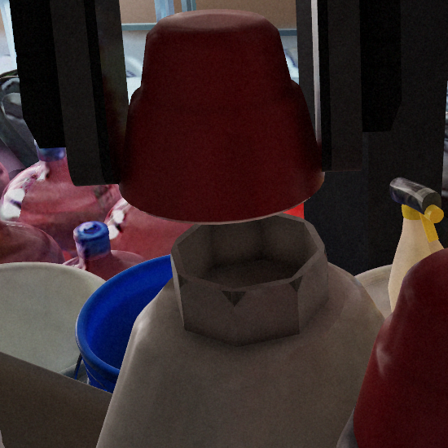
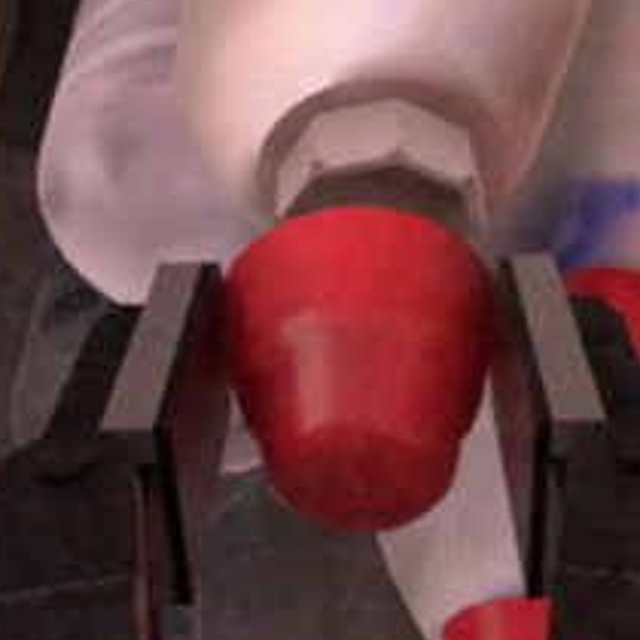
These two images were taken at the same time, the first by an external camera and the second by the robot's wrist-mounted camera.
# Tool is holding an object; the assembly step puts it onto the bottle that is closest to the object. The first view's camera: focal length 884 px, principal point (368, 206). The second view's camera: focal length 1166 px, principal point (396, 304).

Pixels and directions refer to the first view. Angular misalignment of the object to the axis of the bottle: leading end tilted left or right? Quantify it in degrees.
Left, 1°
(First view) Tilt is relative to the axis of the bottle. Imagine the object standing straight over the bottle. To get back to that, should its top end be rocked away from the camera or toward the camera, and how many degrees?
Toward the camera, 5 degrees.
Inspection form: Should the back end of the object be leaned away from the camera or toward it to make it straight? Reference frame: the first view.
The back end should be leaned 5° toward the camera.
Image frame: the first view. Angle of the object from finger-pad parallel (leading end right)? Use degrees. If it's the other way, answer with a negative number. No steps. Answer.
-1
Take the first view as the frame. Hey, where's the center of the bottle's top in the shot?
(248, 246)
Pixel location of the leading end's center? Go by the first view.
(223, 182)
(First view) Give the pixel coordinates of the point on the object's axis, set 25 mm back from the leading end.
(213, 40)
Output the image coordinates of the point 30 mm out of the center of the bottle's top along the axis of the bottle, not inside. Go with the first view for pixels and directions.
(236, 92)
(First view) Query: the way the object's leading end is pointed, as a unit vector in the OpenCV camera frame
[0.00, 0.90, 0.43]
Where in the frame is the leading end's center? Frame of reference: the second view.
(358, 309)
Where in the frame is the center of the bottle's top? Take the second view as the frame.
(383, 235)
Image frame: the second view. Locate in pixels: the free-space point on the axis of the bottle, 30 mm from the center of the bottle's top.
(387, 416)
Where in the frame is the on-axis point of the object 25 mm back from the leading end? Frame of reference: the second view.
(360, 465)
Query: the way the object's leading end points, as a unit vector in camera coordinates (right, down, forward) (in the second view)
[-0.03, -0.69, 0.73]
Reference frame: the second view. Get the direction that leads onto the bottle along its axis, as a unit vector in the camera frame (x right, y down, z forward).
[-0.02, -0.75, 0.67]
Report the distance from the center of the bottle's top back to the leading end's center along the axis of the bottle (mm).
13.4 mm
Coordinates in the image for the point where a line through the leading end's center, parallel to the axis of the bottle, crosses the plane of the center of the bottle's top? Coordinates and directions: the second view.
(358, 235)
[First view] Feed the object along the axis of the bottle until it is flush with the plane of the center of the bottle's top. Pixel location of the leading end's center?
(229, 247)
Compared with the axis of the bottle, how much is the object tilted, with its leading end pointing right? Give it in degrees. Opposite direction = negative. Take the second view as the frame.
0
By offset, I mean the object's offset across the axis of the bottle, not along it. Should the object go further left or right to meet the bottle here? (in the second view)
right
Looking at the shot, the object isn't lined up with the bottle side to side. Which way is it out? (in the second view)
Left
